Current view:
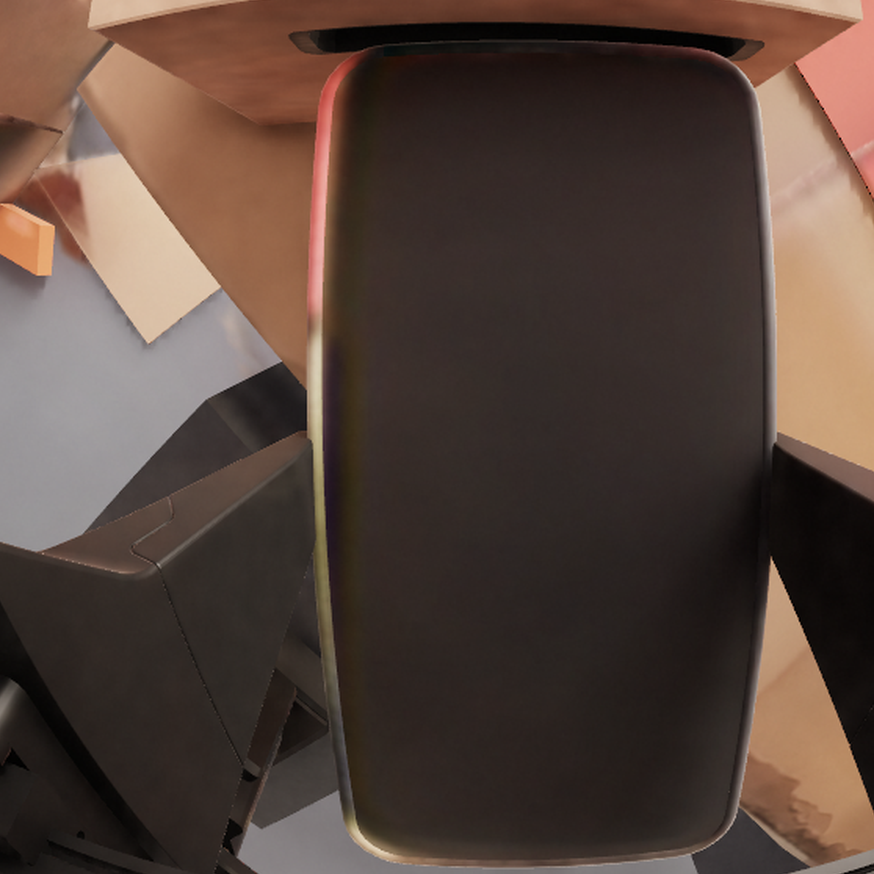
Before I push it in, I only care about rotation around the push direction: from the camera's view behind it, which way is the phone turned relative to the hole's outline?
Counterclockwise
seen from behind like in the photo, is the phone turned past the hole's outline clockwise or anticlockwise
anticlockwise
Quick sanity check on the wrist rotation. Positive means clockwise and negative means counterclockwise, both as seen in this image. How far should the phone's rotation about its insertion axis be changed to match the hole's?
2°
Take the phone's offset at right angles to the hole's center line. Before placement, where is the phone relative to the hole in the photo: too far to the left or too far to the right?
It's too far to the right.
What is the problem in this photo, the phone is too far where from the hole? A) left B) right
B
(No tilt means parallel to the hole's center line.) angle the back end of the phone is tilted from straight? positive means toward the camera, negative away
+9°
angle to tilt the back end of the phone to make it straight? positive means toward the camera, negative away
-9°
